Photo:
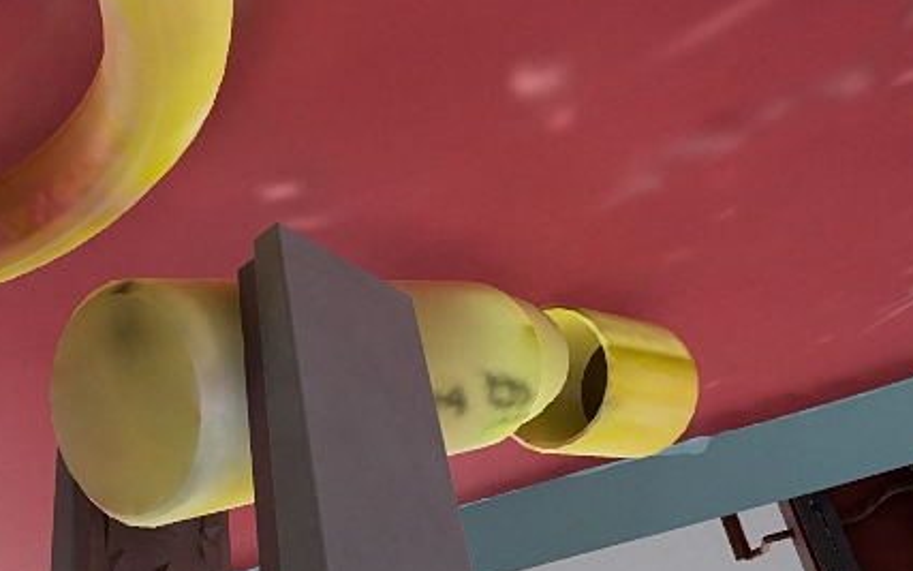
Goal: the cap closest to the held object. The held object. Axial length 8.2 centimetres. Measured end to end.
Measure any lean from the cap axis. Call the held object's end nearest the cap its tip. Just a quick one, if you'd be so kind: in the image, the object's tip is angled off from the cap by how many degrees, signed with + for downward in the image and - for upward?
-7°

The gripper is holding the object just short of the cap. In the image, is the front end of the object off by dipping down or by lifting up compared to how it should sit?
up

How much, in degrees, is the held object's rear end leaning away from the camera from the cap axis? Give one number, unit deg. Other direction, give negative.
-12

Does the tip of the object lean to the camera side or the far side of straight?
It leans to the far side, by 12°.

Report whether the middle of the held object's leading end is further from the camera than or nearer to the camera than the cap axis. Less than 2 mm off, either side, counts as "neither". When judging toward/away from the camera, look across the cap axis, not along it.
neither

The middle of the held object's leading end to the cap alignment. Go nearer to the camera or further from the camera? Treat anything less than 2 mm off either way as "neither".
neither

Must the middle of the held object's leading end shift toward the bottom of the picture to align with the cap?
Yes

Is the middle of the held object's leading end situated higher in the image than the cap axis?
Yes
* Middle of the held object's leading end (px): [517, 359]
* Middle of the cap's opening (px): [550, 378]
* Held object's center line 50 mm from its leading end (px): [324, 381]
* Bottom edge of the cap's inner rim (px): [540, 443]
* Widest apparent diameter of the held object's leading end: 110 px
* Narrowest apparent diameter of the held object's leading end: 100 px
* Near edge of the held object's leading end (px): [569, 364]
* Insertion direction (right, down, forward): [0.76, 0.07, 0.65]
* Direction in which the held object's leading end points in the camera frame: [0.63, -0.08, 0.78]

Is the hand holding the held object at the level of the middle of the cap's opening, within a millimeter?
No
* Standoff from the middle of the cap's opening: 8 mm
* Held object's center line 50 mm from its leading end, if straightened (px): [269, 321]
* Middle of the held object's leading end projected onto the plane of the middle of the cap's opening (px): [550, 364]
